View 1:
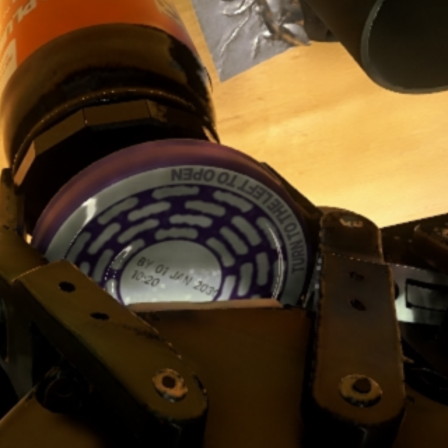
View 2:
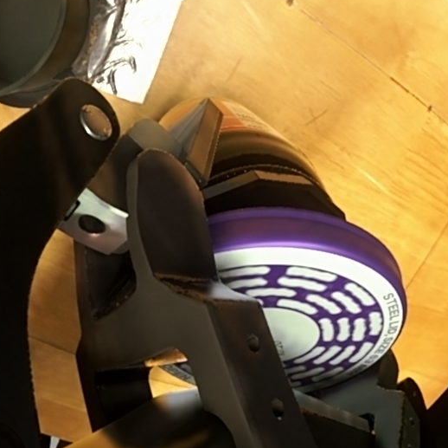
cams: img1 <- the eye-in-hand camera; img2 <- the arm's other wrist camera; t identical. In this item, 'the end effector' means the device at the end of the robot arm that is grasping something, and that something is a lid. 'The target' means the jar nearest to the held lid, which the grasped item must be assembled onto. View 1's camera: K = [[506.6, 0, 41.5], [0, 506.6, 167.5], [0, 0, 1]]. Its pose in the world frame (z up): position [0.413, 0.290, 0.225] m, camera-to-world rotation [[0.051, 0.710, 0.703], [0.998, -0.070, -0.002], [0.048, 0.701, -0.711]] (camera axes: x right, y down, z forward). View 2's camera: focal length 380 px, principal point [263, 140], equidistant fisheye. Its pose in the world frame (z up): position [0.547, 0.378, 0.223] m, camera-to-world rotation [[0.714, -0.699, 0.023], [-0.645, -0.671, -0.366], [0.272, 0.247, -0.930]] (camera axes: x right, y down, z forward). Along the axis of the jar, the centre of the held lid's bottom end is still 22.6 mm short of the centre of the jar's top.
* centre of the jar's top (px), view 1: [122, 200]
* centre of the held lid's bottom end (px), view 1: [162, 263]
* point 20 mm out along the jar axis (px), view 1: [134, 259]
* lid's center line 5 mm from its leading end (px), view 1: [167, 275]
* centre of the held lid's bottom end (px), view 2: [267, 312]
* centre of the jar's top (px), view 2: [262, 272]
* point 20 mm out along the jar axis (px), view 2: [283, 313]
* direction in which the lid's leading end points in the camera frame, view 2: [-0.02, -0.46, 0.89]
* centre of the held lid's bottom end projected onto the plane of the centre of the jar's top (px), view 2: [245, 264]
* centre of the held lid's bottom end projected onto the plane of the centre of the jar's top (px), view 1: [144, 195]
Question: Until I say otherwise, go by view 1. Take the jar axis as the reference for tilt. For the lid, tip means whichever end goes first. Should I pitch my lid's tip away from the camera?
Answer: No.
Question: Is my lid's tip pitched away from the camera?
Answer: Yes.
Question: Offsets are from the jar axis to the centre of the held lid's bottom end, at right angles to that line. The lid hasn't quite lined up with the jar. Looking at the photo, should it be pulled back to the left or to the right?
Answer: It should be pulled back to the left.
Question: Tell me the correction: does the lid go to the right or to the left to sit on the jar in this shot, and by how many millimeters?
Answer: To the left, 6 millimeters
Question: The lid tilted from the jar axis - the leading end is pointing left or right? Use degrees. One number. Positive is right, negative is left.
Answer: -5
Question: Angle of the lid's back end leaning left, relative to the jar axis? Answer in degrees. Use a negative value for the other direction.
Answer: -5
